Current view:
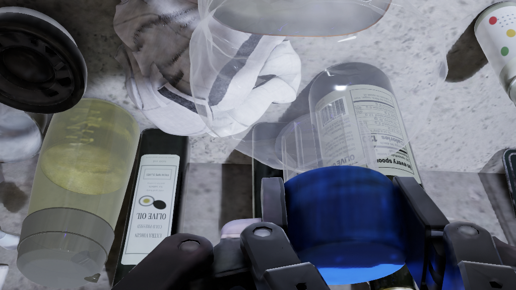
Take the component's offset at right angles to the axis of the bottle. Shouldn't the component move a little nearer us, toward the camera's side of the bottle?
No
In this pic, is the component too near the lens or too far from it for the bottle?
Too near
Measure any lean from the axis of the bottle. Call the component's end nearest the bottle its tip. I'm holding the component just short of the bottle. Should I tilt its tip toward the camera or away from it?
Away from the camera.
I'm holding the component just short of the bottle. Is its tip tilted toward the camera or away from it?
Toward the camera.
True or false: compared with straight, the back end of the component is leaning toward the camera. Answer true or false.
false
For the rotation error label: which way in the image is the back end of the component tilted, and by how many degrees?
Left, 2°
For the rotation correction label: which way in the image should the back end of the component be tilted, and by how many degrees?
Right, 2°
